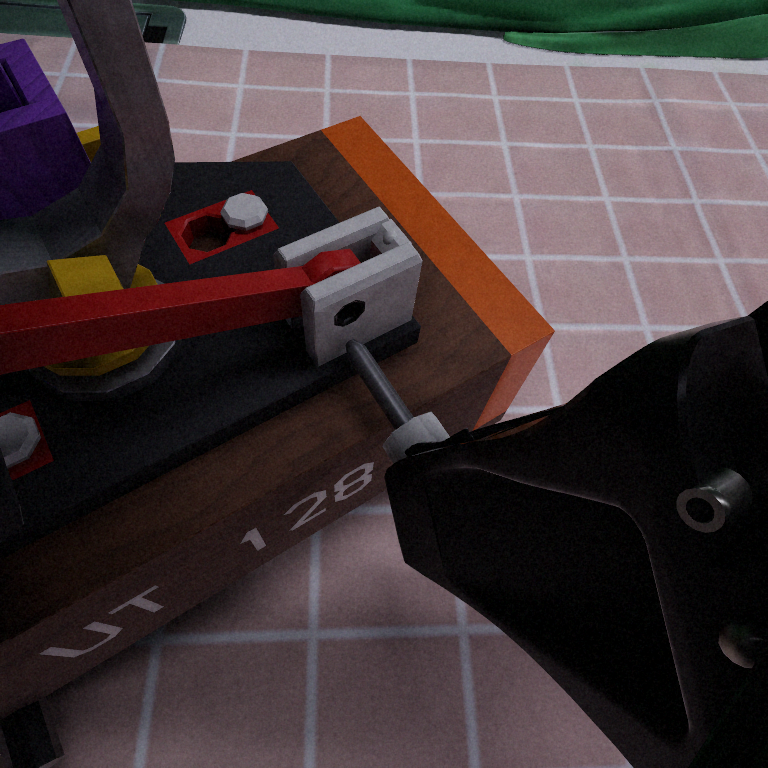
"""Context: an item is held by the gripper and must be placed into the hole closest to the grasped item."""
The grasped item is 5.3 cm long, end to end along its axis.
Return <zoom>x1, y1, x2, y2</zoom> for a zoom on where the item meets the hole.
<zoom>260, 240, 480, 460</zoom>
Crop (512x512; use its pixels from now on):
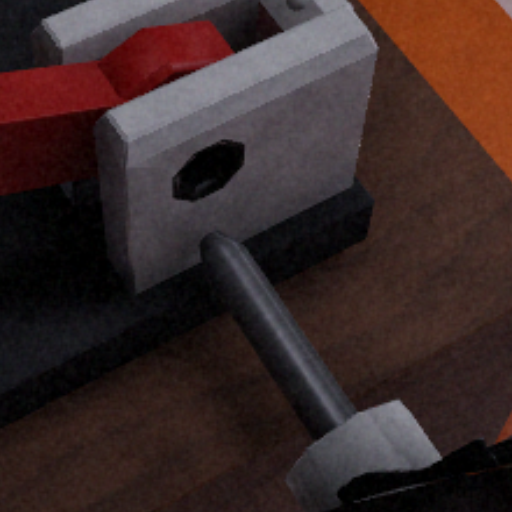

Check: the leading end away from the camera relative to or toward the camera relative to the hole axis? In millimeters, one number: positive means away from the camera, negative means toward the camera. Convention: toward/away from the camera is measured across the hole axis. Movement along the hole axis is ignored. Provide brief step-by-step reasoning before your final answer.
Leading end at [209, 237], hole at [208, 171]
Gap along the axis ≈ 1.2 mm
Pushed straight in, it lands at [203, 229]
Its miss has a component of 44.7 px away from the camera
Scale that way ≈ 4.85 px/mm
Offset = 44.7 / 4.85 = 9.2 mm
=> 9.2
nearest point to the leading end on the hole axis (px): [214, 179]
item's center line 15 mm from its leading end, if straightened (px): [288, 350]
